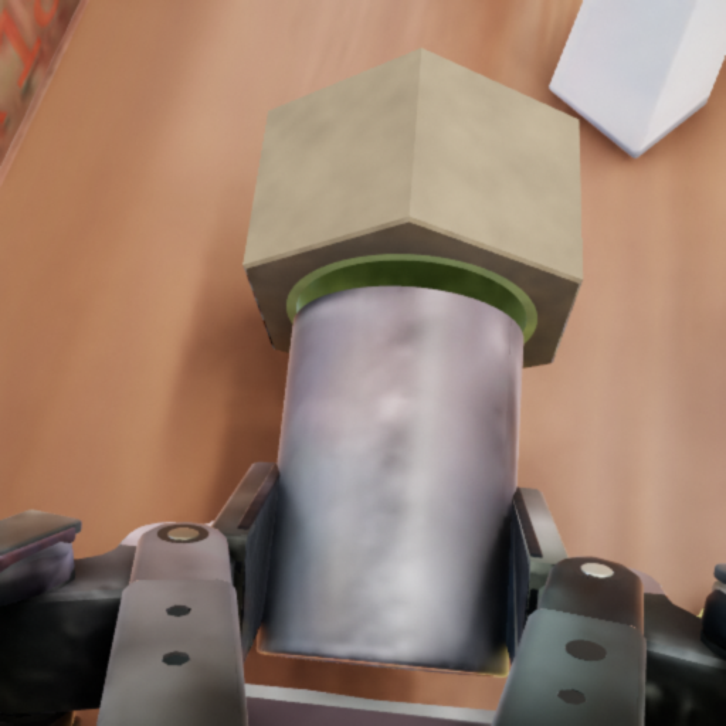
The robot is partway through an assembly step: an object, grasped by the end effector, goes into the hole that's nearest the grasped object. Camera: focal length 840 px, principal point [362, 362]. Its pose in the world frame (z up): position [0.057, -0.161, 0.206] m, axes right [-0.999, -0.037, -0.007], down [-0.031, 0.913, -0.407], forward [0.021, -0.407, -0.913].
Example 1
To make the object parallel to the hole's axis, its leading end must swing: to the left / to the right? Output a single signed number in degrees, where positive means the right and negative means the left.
-1
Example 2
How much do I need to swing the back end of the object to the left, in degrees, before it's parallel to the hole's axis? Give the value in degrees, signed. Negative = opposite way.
-1
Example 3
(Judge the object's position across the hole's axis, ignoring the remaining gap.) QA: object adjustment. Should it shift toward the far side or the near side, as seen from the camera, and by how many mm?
Far side, 3.4 mm
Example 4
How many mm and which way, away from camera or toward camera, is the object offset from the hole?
3.4 mm toward the camera.
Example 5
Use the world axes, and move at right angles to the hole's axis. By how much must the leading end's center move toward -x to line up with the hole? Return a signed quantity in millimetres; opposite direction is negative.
0.4
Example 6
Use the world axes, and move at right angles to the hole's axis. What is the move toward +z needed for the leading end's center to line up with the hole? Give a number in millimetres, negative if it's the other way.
-3.4
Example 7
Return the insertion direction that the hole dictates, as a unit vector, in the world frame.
[-0.05, -1.00, 0.00]
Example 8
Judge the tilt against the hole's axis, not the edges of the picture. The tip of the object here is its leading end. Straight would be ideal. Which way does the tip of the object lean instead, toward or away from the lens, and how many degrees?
Toward the lens, 3°
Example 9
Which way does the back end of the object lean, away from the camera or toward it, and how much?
Away from the camera, 3 degrees.
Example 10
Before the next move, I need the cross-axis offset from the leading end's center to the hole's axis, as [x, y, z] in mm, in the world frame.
[-0.4, 0.0, -3.4]
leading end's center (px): [407, 336]
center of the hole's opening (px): [410, 320]
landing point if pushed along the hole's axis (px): [408, 312]
